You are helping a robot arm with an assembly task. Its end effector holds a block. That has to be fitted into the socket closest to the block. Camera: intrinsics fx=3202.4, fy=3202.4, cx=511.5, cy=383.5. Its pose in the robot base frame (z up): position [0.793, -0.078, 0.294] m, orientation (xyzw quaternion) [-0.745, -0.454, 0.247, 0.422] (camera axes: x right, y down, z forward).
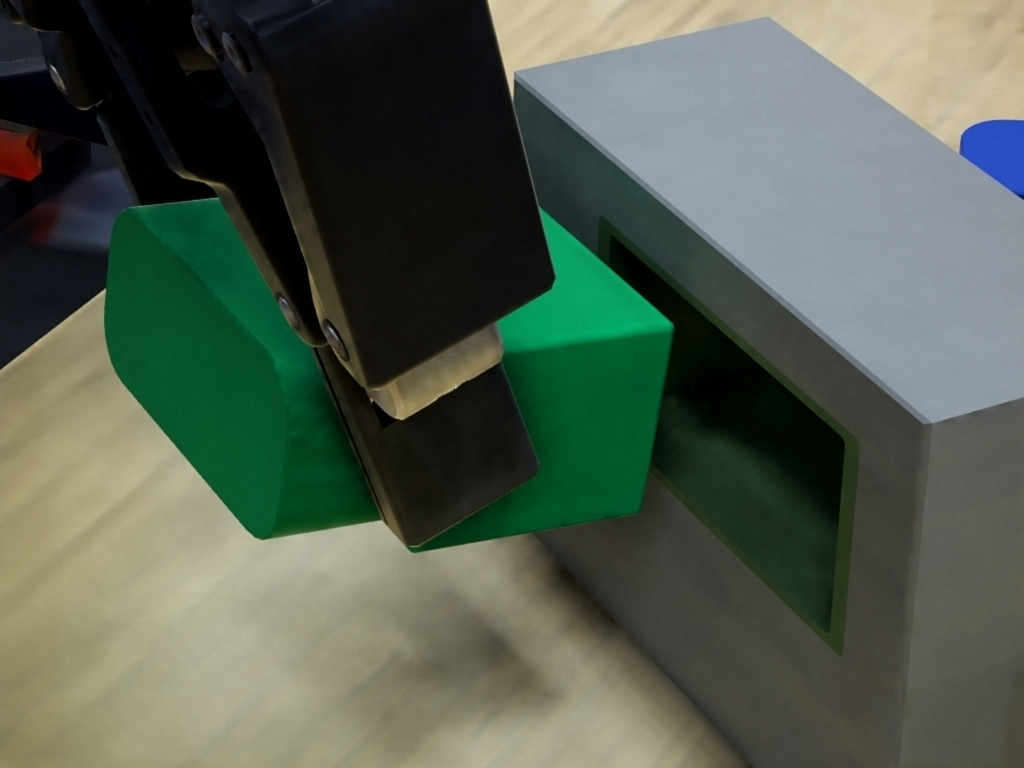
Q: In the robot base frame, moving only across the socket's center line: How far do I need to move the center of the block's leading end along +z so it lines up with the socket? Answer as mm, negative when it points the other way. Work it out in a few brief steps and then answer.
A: Move toward the bottom of the picture ≈ 21.3 mm, along [0.58, 0.00, -0.82]
Move to the far side ≈ -26.2 mm, along [-0.82, 0.00, -0.58]
z: 21.3 × -0.82 + -26.2 × -0.58 = -2.3 mm
Answer: -2.3

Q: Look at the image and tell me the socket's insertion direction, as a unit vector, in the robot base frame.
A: [0.00, 1.00, 0.00]

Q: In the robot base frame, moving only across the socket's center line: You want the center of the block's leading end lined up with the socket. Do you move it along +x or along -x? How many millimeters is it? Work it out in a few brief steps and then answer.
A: Move toward the bottom of the picture ≈ 21.3 mm, along [0.58, 0.00, -0.82]
Move to the far side ≈ -26.2 mm, along [-0.82, 0.00, -0.58]
x: 21.3 × 0.58 + -26.2 × -0.82 = 33.8 mm
Answer: +x, 33.8 mm

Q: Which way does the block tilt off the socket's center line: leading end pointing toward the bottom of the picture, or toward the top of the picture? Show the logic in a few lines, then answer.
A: Leading end at [548, 320]
50 mm back along its center line: [244, 362]
If it were straight, that would be at [239, 398]
The difference has a component of 33.2 px toward the top of the picture
At about 7.04 px/mm, that's 33.2 / 7.04 = 4.7 mm
Its tail end leans asin(4.7 / 50) = 5° that way, so its leading end points toward the bottom of the picture
Answer: Down

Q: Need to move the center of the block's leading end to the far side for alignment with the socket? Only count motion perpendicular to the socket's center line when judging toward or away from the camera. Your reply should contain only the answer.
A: No

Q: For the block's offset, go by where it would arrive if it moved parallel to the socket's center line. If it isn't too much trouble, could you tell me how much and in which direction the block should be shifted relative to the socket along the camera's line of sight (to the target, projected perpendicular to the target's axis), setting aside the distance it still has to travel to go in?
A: 26.2 mm toward the camera

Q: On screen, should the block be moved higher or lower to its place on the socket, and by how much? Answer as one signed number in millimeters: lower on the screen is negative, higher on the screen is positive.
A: -21.3 mm

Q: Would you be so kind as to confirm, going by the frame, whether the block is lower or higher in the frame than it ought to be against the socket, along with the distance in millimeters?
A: Higher, 21.3 mm

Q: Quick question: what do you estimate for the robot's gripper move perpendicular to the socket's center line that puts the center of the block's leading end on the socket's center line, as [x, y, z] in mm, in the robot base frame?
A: [33.7, 0.0, -2.3]

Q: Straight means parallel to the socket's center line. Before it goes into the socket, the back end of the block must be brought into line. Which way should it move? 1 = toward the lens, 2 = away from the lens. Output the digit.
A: 2

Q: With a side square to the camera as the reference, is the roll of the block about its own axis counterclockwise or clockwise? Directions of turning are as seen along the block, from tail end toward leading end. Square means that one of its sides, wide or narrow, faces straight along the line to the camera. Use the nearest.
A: Clockwise

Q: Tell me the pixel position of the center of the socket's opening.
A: [715, 427]

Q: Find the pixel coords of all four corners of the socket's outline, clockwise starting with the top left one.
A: [609, 232], [845, 439], [829, 636], [603, 416]

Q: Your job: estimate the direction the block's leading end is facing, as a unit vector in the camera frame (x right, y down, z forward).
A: [0.86, -0.13, 0.49]

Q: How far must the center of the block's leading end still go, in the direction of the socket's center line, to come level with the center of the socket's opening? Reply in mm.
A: 9.1 mm

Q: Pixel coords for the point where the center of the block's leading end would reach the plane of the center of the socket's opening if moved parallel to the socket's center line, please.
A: [601, 306]
